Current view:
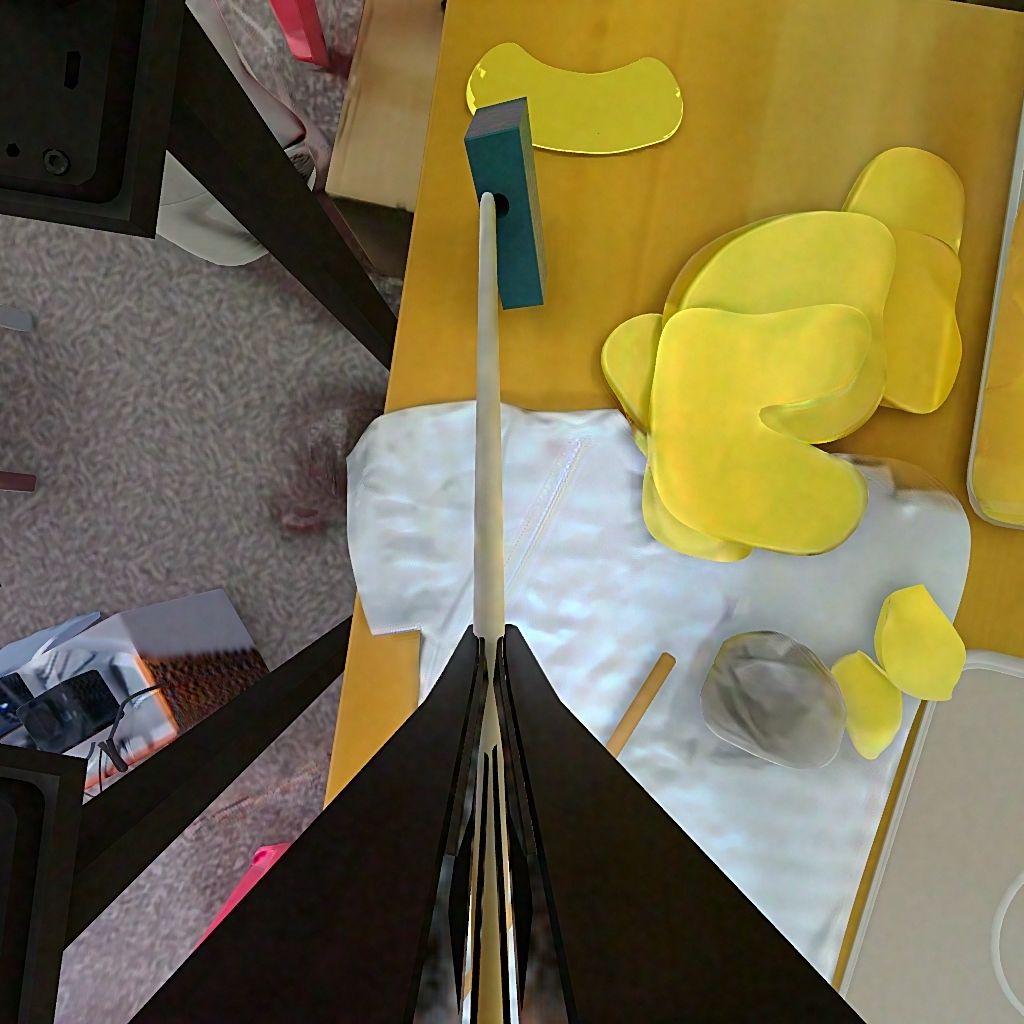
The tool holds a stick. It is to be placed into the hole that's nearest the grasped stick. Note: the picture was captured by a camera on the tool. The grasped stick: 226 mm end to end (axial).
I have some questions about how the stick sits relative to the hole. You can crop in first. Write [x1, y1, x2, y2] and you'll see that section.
[400, 120, 550, 270]
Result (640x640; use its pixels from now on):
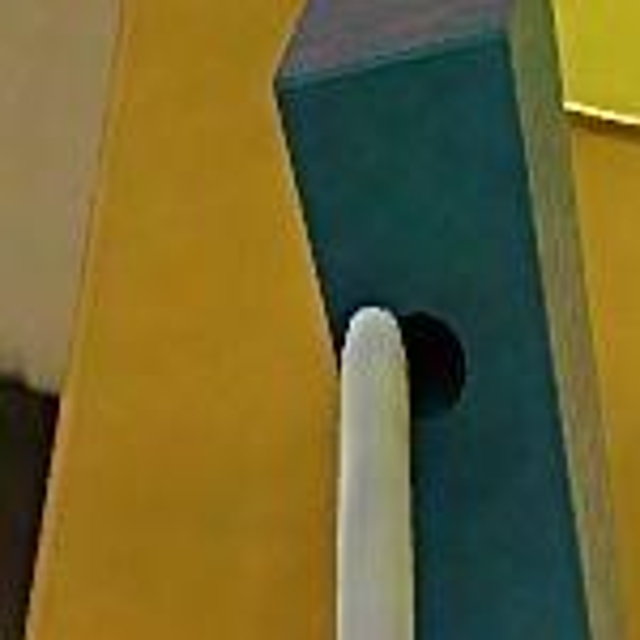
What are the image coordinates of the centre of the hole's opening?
(421, 367)
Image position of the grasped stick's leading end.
(374, 325)
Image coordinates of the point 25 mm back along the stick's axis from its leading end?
(375, 577)
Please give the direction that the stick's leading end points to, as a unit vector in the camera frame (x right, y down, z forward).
[-0.02, -0.96, 0.27]
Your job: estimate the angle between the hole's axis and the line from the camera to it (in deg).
23 degrees
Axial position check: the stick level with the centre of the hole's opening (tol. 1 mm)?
no
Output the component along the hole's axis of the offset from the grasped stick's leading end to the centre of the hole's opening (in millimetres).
6.4 mm
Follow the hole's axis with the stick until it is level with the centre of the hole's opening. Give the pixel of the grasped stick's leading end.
(385, 288)
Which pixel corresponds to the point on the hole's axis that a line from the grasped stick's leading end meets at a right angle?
(411, 405)
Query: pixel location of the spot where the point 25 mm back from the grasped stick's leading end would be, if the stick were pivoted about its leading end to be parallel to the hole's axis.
(326, 490)
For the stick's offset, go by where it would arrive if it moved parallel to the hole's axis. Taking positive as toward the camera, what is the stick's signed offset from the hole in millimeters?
+4.0 mm
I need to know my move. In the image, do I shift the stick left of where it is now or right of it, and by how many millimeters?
Right of it, 4.3 mm
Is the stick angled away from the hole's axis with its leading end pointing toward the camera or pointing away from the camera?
toward
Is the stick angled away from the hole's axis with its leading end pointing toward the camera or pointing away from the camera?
toward
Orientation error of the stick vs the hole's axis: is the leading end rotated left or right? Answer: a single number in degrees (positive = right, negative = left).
-11
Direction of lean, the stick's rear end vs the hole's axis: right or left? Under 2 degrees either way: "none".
right
